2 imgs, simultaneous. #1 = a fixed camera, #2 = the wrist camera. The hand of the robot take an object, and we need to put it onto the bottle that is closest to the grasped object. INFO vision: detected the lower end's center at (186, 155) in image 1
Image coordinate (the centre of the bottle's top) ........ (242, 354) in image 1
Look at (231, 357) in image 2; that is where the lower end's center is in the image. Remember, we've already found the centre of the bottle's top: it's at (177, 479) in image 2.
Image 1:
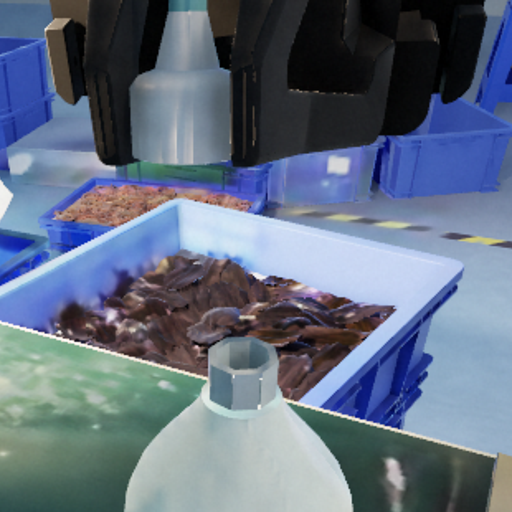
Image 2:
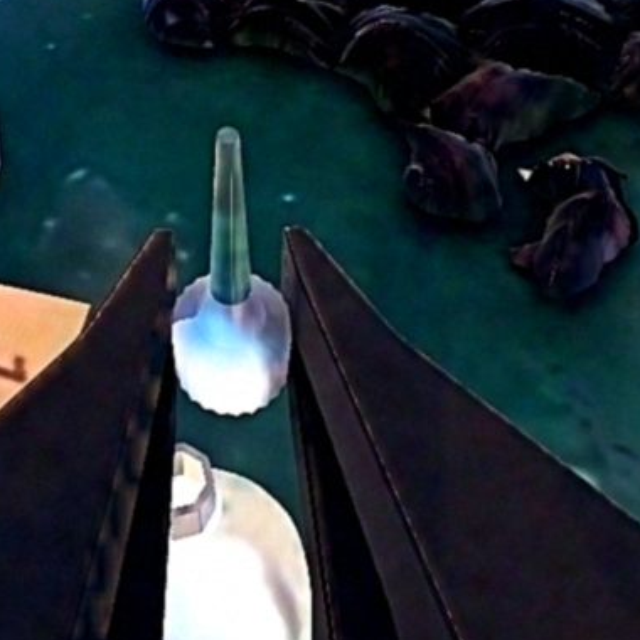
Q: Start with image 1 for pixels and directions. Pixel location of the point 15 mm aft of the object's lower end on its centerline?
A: (187, 40)
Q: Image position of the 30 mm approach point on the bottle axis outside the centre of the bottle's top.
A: (249, 183)
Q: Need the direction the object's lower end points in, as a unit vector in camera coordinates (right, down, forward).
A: [0.02, 0.87, 0.49]
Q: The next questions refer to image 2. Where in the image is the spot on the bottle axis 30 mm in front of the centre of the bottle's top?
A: (165, 370)
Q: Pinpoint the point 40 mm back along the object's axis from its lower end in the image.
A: (227, 176)
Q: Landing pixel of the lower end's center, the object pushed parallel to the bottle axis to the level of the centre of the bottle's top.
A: (234, 482)
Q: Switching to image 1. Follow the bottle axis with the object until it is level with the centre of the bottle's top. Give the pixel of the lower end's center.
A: (189, 348)
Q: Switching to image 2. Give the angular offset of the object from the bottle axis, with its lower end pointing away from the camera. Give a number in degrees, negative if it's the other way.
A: 8
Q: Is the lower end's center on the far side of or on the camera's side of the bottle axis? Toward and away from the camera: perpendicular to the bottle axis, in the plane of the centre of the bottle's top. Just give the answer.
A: camera's side
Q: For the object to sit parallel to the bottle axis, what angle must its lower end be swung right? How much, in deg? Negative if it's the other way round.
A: 0
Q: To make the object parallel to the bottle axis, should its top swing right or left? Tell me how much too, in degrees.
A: 0°
